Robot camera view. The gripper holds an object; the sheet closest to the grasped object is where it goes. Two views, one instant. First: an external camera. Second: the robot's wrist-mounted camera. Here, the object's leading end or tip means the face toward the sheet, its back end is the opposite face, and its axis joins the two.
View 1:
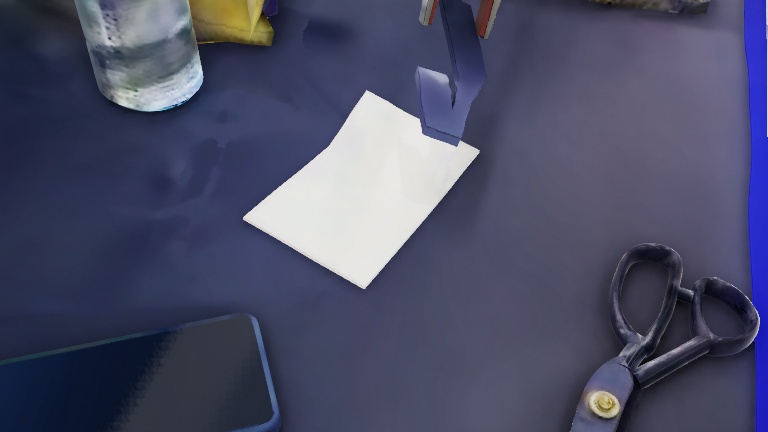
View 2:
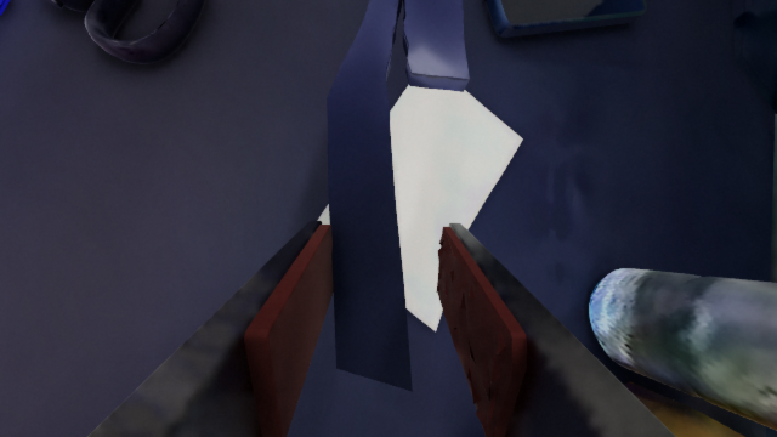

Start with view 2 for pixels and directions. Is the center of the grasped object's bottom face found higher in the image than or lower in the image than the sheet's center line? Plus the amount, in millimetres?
lower, 5.8 mm
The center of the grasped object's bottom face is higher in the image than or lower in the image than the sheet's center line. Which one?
lower
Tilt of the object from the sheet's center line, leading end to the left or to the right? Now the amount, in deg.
right, 12.8 degrees
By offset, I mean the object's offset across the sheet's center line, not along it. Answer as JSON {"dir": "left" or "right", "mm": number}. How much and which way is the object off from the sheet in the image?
{"dir": "left", "mm": 50.3}
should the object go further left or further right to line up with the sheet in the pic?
further right
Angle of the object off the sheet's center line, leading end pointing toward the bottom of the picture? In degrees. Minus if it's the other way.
+0.5
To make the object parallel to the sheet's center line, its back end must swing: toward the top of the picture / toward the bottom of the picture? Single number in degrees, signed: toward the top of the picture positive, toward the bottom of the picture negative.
-0.5
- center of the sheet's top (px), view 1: (367, 177)
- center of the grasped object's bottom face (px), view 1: (452, 68)
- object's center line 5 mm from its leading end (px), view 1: (454, 62)
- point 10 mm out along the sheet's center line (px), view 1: (367, 166)
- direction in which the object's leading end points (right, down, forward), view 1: [-0.27, 0.67, 0.70]
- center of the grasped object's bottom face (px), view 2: (390, 135)
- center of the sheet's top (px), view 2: (429, 186)
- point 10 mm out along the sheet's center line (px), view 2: (435, 183)
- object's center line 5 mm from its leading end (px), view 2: (390, 128)
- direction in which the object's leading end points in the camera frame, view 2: [0.00, 0.11, 0.99]
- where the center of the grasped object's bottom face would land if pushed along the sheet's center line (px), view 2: (359, 191)
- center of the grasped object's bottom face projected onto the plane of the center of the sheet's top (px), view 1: (438, 174)
